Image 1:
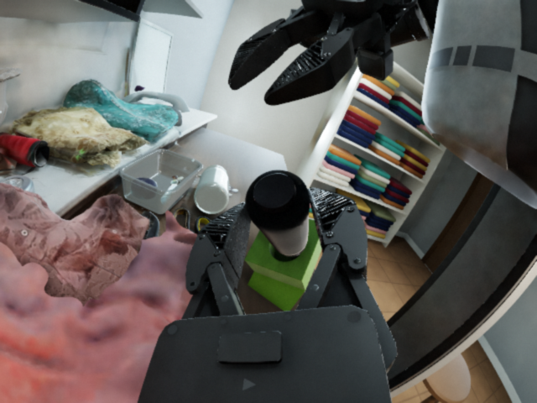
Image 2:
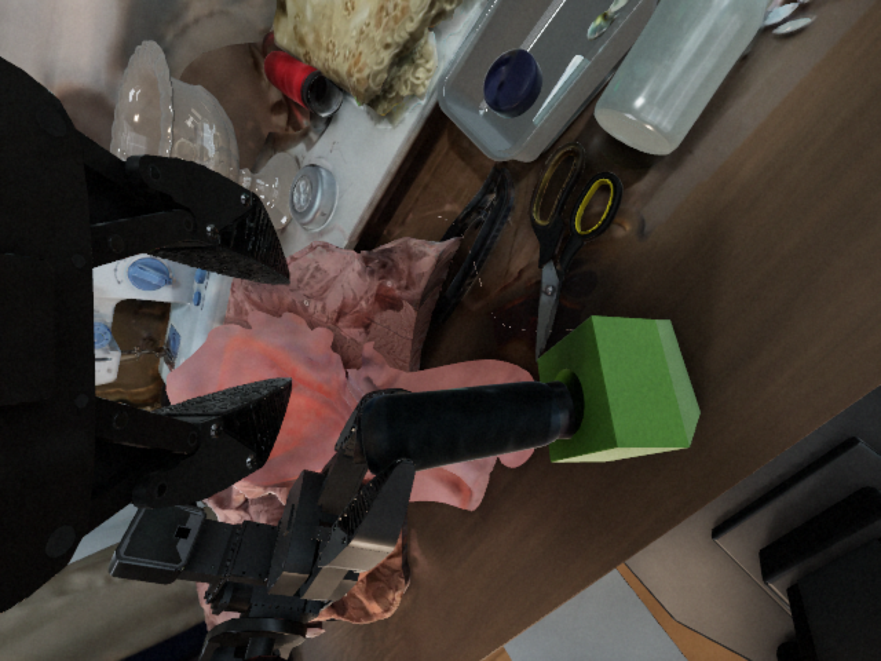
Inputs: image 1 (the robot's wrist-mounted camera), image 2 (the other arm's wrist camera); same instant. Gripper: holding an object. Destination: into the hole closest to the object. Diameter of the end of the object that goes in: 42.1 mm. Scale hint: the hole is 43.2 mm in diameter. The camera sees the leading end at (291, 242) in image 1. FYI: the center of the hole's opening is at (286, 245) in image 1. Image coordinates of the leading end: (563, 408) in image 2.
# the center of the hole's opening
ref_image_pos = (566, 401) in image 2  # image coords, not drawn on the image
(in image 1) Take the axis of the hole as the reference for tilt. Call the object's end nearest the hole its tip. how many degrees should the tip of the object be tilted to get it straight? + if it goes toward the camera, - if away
+11°
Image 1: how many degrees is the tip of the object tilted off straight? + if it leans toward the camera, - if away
-11°
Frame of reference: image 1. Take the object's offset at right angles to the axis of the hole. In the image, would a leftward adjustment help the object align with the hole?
Yes
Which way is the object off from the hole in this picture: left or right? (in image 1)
right
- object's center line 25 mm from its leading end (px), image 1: (289, 235)
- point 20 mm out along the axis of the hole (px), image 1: (283, 237)
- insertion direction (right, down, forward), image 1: [0.23, 0.58, 0.78]
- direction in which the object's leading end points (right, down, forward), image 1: [0.18, 0.43, 0.88]
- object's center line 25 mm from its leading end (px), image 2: (526, 414)
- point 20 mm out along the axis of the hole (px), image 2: (538, 401)
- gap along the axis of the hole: 5 mm
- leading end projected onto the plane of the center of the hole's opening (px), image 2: (570, 409)
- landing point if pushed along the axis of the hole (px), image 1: (291, 243)
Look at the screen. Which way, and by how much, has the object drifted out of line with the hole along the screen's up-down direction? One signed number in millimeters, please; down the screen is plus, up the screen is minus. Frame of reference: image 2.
+5 mm
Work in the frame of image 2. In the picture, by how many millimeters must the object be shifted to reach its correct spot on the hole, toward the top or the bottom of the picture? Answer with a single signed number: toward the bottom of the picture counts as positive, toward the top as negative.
-5 mm
